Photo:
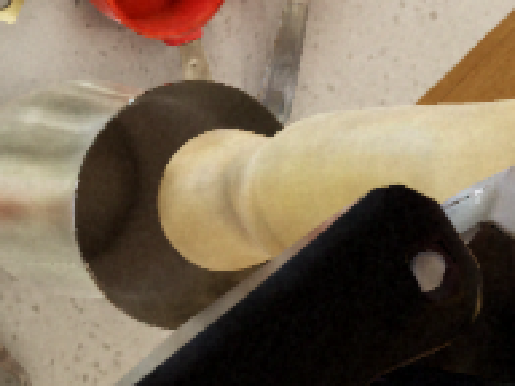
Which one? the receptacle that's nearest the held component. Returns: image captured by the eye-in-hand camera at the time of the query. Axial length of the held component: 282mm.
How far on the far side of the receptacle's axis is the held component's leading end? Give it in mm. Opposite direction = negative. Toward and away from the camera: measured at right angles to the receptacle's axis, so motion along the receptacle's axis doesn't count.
-1.6
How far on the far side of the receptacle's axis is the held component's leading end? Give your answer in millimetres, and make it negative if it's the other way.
-1.6
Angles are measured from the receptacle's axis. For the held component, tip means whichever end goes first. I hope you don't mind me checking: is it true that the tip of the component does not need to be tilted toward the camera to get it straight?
No
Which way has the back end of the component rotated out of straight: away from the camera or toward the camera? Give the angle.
Toward the camera, 10°
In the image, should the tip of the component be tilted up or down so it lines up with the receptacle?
up
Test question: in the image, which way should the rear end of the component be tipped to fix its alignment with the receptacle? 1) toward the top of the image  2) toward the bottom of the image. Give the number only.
2
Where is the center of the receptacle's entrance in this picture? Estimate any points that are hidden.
(195, 204)
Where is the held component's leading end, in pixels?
(226, 199)
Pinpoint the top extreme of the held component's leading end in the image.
(237, 131)
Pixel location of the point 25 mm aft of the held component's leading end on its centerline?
(249, 198)
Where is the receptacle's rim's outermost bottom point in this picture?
(173, 328)
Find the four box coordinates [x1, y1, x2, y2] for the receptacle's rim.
[75, 83, 301, 327]
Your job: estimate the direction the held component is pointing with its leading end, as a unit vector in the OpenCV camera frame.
[-0.41, 0.14, 0.90]
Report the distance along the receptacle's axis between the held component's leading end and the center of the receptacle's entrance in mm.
26.0 mm
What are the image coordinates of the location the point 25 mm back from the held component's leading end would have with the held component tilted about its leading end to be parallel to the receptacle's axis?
(262, 204)
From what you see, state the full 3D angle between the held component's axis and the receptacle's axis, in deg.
10
